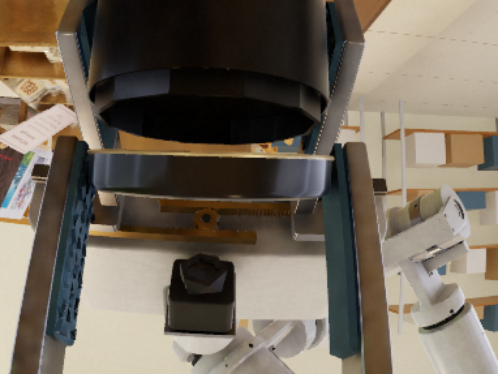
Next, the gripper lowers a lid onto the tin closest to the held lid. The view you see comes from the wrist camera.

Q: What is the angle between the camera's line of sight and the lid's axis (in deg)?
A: 89°
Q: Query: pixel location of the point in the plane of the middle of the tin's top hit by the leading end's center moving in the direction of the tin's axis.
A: (211, 130)
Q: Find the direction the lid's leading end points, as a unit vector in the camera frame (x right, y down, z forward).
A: [0.03, -0.99, 0.13]
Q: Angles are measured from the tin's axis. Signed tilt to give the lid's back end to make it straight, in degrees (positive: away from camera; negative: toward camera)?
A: -8°
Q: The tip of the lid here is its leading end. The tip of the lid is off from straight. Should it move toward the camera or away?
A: away
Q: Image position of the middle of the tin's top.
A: (206, 124)
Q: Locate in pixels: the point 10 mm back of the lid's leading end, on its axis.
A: (209, 191)
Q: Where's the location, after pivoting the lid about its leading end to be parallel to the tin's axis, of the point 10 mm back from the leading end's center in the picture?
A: (209, 191)
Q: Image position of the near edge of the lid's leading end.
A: (212, 151)
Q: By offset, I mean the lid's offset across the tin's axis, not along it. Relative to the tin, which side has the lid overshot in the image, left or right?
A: Right
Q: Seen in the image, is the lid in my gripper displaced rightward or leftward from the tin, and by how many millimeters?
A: Rightward, 1 mm
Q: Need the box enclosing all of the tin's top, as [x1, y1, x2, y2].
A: [96, 92, 320, 145]
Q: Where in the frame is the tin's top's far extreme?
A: (206, 144)
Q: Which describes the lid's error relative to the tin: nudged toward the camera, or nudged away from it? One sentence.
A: It's nudged away from the camera.
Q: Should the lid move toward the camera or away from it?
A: toward
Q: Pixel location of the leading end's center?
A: (210, 155)
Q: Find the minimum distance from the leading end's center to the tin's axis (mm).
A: 8 mm
